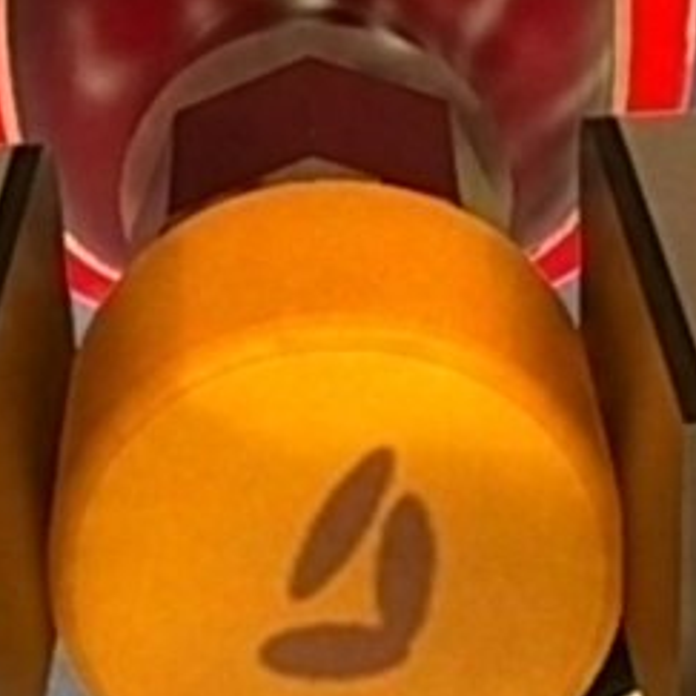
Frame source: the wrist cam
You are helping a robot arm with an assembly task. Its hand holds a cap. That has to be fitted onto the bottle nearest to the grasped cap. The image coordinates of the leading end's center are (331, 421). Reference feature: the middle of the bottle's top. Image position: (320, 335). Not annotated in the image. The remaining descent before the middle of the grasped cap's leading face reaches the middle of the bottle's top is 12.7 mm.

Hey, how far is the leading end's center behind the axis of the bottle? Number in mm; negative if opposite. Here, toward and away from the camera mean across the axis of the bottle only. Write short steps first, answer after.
Leading end at (331, 421), bottle at (320, 335)
Gap along the axis ≈ 12.7 mm
Pushed straight on, it lands at (328, 306)
Its miss has a component of 28.5 px toward the viewer
Scale that way ≈ 13.65 px/mm
Offset = 28.5 / 13.65 = 2.1 mm
So: -2.1
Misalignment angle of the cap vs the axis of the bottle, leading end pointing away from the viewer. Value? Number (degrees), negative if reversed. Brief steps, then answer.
If it were straight, the cap would be seen about 34° from end-on
It's seen about 28° from end-on
Its back end leans 34 - 28 = 6° toward the viewer, so its leading end points away from the viewer
So: 6
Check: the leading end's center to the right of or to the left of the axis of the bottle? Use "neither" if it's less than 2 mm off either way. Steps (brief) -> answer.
Leading end at (331, 421), bottle at (320, 335)
Gap along the axis ≈ 12.7 mm
Pushed straight on, it lands at (328, 306)
Its miss has a component of 8.1 px to the right
Scale that way ≈ 16.08 px/mm
Offset = 8.1 / 16.08 = 0.5 mm
So: neither
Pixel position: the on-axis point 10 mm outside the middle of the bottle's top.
(323, 425)
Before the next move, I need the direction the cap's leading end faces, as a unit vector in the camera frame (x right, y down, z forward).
[-0.04, -0.43, 0.90]
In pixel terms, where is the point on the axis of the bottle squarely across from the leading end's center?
(323, 451)
